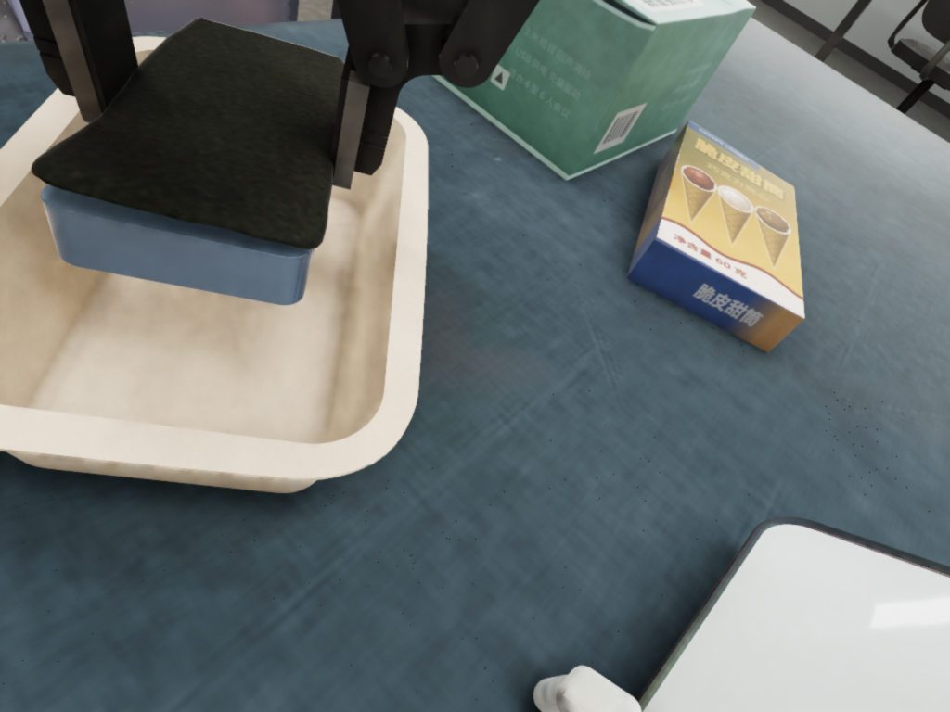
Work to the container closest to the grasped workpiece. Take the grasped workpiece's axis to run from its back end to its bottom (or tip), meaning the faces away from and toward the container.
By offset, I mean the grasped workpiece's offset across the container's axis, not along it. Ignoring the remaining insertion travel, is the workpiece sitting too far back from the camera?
Yes.
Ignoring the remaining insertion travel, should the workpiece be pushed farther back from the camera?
No.
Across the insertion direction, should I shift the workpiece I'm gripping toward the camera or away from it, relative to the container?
I should shift it toward the camera.
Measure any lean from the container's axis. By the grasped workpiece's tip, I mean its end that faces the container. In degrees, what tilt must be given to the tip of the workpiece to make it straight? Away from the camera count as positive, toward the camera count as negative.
+4.4°
